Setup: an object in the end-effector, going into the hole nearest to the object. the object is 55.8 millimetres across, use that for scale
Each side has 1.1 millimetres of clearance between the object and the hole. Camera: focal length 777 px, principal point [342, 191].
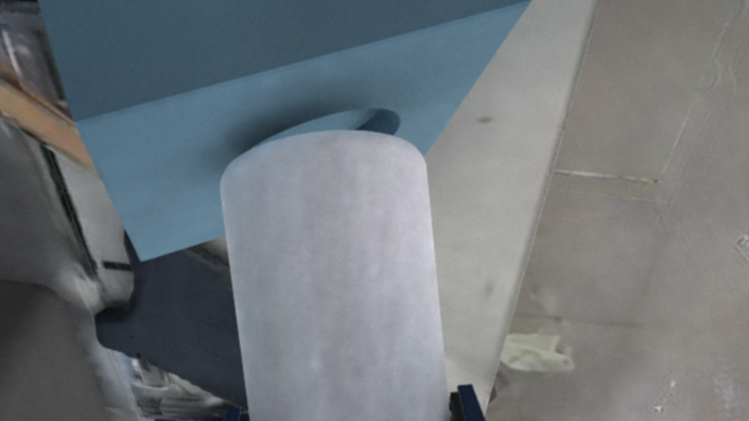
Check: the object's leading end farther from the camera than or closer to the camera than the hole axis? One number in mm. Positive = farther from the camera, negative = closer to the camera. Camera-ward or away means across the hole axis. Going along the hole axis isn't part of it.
-24.3
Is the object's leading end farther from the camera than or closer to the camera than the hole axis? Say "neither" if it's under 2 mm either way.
closer
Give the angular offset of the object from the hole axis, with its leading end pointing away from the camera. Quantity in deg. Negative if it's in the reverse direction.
5
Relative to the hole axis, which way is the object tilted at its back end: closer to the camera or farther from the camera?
closer
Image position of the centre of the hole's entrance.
[312, 154]
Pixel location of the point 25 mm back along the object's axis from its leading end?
[332, 253]
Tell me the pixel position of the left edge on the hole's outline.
[223, 187]
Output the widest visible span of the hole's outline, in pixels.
190
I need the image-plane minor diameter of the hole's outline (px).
57
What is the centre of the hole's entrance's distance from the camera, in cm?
23.9 cm
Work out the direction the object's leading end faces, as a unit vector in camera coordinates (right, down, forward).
[-0.11, -0.94, 0.32]
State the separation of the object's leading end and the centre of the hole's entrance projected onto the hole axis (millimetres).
11.7
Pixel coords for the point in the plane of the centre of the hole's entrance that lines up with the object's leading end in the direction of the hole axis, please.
[307, 127]
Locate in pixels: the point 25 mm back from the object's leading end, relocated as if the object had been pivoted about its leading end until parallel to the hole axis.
[353, 250]
